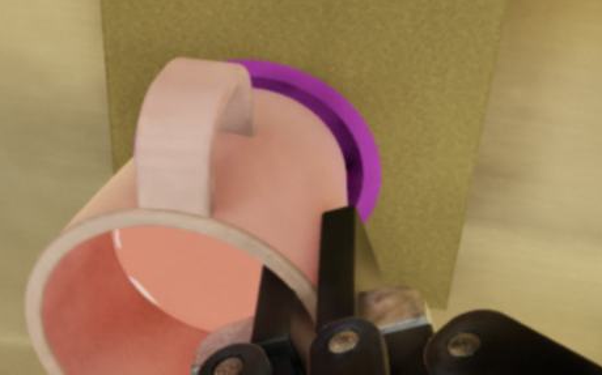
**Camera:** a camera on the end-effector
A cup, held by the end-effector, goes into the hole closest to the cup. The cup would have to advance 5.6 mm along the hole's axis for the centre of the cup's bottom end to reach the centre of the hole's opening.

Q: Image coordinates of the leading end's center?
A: (257, 165)
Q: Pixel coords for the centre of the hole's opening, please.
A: (255, 170)
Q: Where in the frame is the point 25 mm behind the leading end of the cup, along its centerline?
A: (232, 222)
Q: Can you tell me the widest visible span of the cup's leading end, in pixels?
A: 181
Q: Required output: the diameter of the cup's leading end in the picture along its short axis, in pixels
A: 148
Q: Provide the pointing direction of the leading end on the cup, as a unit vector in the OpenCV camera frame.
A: [0.17, -0.47, 0.86]
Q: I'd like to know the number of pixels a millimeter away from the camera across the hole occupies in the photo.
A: 3.0
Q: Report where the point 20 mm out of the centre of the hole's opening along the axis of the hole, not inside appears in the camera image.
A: (242, 216)
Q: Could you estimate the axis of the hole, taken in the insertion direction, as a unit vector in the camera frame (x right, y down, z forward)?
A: [0.11, -0.52, 0.85]
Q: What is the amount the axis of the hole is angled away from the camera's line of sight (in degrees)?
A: 36.7
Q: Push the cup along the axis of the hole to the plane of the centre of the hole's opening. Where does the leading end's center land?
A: (260, 153)
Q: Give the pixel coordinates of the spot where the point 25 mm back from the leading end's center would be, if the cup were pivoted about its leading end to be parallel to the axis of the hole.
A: (239, 226)
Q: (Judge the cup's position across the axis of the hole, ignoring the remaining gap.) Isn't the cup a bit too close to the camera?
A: Yes
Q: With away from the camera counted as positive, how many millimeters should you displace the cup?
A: 5.6 mm
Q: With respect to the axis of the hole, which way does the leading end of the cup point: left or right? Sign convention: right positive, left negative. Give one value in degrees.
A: +4.0
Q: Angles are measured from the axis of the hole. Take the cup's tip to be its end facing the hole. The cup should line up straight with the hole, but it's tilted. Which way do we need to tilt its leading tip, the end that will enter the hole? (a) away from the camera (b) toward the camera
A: b
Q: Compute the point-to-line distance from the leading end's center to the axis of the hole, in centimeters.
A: 0.56
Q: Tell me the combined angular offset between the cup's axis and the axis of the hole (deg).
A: 4.3
